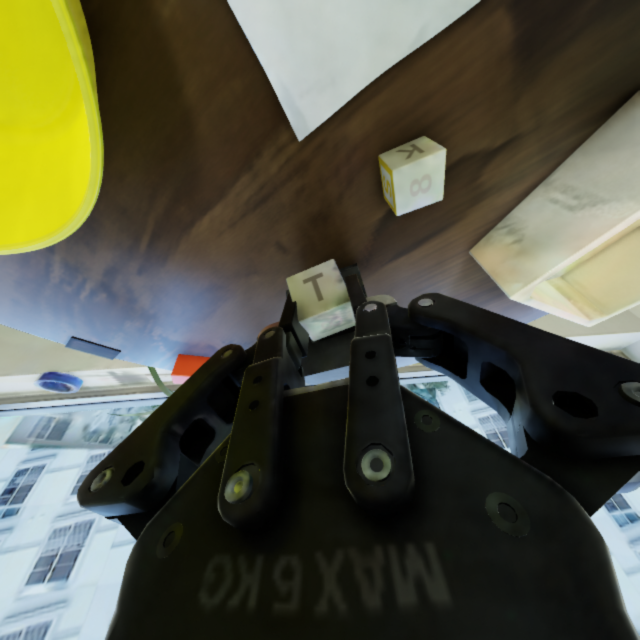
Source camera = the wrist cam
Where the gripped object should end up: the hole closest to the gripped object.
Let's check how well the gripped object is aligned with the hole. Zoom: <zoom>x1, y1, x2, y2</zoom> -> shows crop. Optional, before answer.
<zoom>280, 260, 400, 380</zoom>
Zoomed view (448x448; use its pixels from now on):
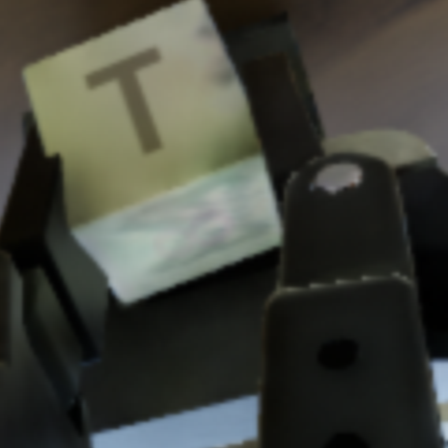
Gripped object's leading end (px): (179,200)
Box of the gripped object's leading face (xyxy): [79, 102, 292, 307]
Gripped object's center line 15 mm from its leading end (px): (159,158)
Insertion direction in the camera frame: [0.33, 0.39, 0.86]
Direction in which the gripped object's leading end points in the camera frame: [0.25, 0.43, 0.87]
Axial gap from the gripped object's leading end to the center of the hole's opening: 5.9 mm
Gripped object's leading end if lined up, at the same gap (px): (184,182)
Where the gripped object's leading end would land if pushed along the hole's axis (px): (189,214)
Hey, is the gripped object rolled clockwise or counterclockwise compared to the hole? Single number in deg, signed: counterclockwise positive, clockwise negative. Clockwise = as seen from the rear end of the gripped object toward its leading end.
8
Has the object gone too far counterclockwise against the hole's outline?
Yes
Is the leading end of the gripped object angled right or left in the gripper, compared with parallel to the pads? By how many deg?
1° left
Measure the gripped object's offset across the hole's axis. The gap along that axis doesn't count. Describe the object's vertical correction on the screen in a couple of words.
Move it up
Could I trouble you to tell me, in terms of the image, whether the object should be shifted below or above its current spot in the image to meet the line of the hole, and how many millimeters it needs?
Above, 3.4 mm
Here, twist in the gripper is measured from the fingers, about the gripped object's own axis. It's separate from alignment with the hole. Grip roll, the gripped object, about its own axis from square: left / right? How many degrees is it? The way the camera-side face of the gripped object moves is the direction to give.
9° right
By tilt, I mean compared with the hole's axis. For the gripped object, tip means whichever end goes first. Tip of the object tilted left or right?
Left
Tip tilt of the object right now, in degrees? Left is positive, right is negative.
+5°
